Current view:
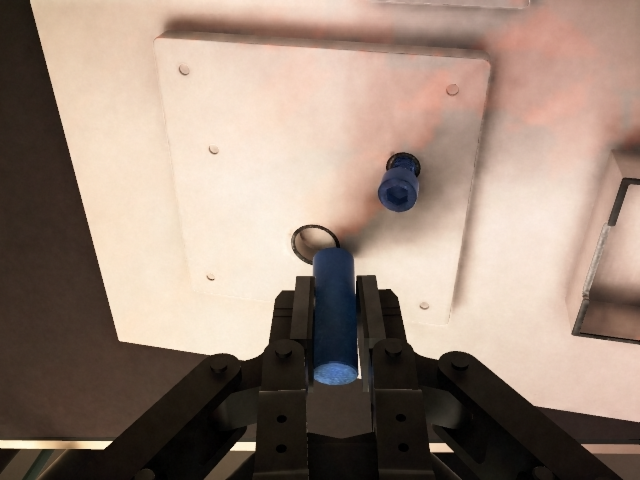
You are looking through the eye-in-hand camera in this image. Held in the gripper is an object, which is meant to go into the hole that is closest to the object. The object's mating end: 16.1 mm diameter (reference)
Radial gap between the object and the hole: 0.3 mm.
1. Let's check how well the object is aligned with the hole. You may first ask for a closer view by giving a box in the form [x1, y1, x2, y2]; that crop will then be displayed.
[190, 180, 430, 420]
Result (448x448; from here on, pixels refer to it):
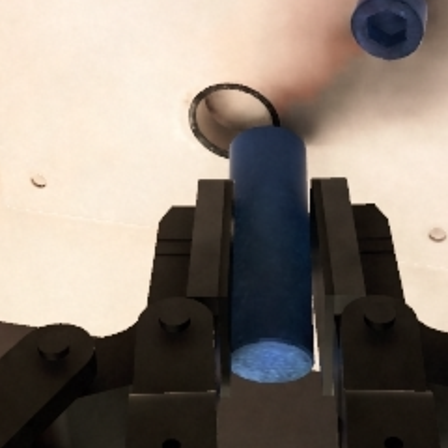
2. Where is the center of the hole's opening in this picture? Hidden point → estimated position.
[233, 122]
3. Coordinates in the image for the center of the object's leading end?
[267, 149]
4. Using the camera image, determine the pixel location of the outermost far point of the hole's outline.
[224, 152]
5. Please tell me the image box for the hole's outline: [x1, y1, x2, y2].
[195, 89, 273, 154]
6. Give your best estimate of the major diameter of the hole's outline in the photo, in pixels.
80
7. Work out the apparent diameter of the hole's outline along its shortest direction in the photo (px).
63
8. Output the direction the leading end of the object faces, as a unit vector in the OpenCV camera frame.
[0.01, -0.74, 0.67]
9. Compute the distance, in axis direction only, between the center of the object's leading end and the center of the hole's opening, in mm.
6
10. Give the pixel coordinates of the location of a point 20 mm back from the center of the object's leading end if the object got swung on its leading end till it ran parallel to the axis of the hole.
[248, 210]
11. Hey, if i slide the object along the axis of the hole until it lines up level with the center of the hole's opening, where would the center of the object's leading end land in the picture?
[272, 133]
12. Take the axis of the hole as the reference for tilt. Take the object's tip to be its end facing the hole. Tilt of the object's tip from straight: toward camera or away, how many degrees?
Toward, 10°
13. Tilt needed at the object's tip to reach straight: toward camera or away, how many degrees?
Away, 10°
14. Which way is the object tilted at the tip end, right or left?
Left
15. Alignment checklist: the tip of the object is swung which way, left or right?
left
